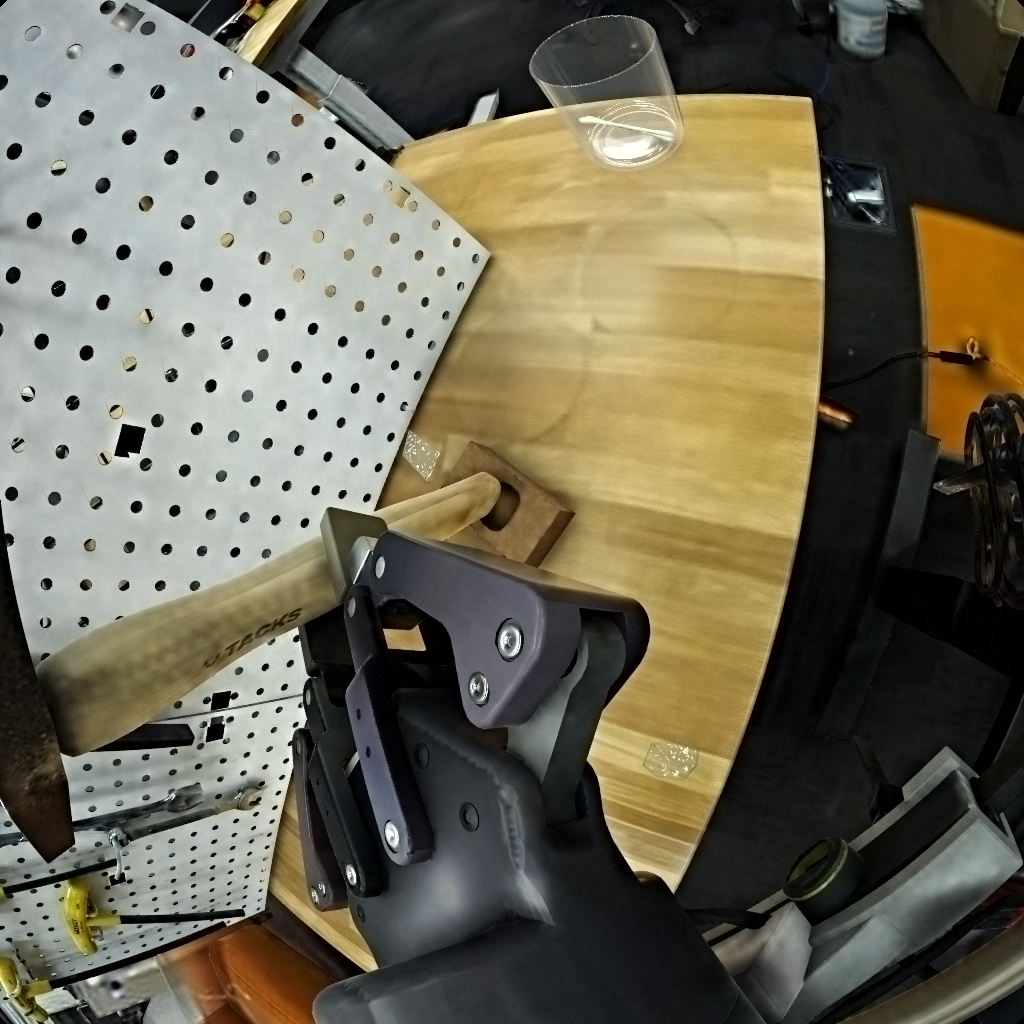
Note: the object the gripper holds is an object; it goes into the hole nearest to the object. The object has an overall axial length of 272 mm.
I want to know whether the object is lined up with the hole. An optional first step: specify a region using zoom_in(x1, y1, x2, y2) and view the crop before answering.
zoom_in(320, 370, 520, 570)
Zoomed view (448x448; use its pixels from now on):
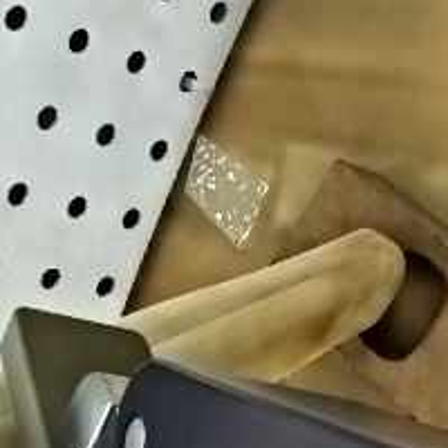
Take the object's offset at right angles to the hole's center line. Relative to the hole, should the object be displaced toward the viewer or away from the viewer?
Toward the viewer
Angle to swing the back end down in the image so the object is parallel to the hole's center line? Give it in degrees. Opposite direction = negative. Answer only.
-13.2
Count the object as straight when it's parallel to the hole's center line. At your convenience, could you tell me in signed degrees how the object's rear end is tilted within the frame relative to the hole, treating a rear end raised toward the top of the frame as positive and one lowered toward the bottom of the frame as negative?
-13.2°
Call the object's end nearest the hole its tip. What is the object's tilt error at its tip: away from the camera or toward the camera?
The tip is off by 13.5° away from the camera.
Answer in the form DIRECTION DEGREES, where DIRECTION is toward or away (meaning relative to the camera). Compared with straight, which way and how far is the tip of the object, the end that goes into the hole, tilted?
away 13.5
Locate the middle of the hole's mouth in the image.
x=401, y=306
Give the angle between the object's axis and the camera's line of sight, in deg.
22.1
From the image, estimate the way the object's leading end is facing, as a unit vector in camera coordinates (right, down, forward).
[0.28, -0.19, 0.94]
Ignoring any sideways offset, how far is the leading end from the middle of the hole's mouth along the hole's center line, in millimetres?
12.2 mm
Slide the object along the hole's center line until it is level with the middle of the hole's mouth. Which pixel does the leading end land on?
x=386, y=283
